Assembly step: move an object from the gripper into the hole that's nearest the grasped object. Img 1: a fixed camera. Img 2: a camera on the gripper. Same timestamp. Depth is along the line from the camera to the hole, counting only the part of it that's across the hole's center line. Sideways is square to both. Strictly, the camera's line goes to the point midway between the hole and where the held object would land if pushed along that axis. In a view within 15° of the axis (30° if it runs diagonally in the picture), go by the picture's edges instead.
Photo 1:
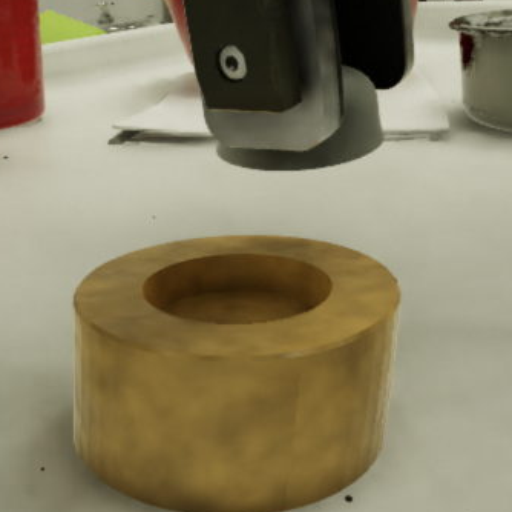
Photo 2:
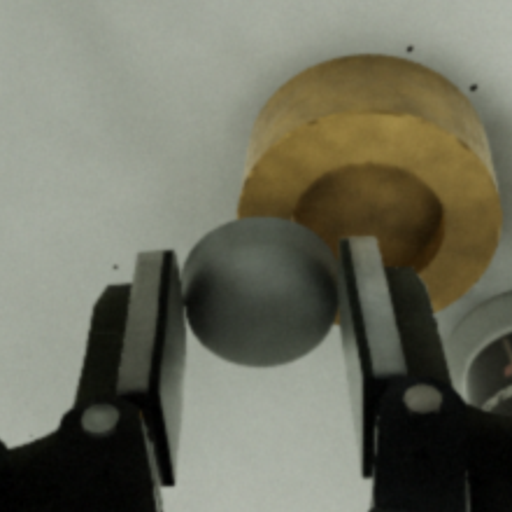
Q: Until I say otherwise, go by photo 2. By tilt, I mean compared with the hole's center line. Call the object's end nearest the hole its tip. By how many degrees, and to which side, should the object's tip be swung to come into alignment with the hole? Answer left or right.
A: 5.8 degrees, right

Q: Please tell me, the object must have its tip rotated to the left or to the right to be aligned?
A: To the right.

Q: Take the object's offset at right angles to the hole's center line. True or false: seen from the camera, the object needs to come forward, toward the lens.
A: True

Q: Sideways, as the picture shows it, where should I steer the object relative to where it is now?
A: Further right

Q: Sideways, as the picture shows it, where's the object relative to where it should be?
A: Too far left

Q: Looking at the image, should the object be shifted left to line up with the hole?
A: No
